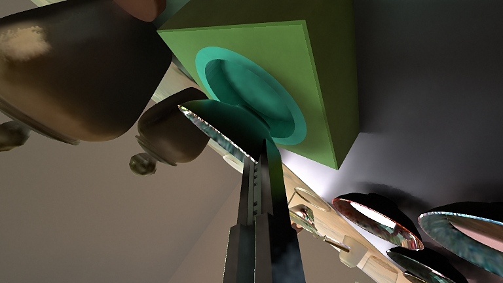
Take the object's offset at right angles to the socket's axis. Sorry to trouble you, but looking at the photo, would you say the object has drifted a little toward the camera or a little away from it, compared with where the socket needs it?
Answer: away

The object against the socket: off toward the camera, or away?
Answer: away

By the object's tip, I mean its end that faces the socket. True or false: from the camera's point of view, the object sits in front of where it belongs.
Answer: False

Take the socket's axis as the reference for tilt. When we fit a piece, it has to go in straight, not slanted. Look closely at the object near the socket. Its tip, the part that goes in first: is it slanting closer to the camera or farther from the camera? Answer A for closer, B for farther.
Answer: A

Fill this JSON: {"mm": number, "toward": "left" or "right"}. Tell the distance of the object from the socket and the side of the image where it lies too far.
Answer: {"mm": 9.2, "toward": "right"}
